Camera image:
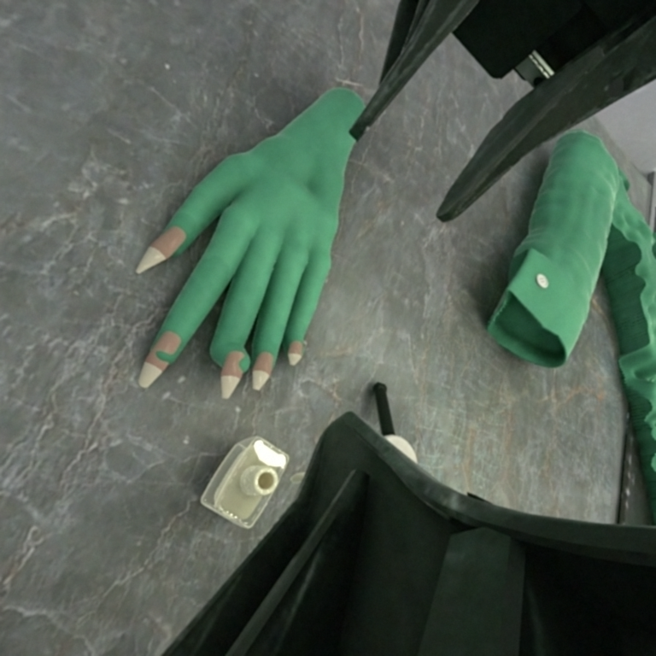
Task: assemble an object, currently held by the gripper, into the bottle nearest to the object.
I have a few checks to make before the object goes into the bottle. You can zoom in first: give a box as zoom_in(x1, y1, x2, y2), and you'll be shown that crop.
zoom_in(220, 420, 320, 520)
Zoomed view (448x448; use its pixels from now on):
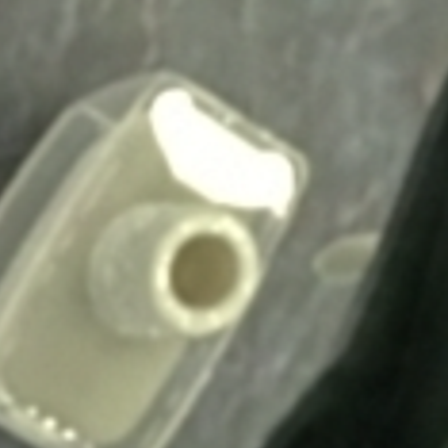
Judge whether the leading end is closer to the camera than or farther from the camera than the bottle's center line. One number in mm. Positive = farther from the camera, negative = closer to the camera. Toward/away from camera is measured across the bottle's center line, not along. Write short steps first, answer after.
Leading end at [327, 262], bottle at [204, 271]
Gap along the axis ≈ 22.1 mm
Pushed straight in, it lands at [222, 263]
Its miss has a component of 17.9 px farther from the camera
Scale that way ≈ 10.11 px/mm
Offset = 17.9 / 10.11 = 1.8 mm
Answer: 1.8
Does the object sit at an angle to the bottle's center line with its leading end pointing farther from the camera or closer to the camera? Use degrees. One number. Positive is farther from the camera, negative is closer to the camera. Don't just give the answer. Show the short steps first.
If it were straight, the object would be seen about 26° from end-on
It's seen about 29° from end-on
Its rear end leans 29 - 26 = 3° farther from the camera, so its leading end points closer to the camera
Answer: -3
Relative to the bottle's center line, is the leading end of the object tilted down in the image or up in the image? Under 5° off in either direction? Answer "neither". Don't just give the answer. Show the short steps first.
Leading end at [327, 262]
10 mm back along its center line: [388, 253]
If it were straight, that would be at [382, 261]
The difference has a component of 7.8 px up in the image
At about 13.43 px/mm, that's 7.8 / 13.43 = 0.6 mm
Its rear end leans asin(0.6 / 10) = 3° that way, so its leading end points down in the image
Answer: neither
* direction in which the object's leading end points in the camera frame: [-0.55, 0.34, 0.77]
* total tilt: 5°
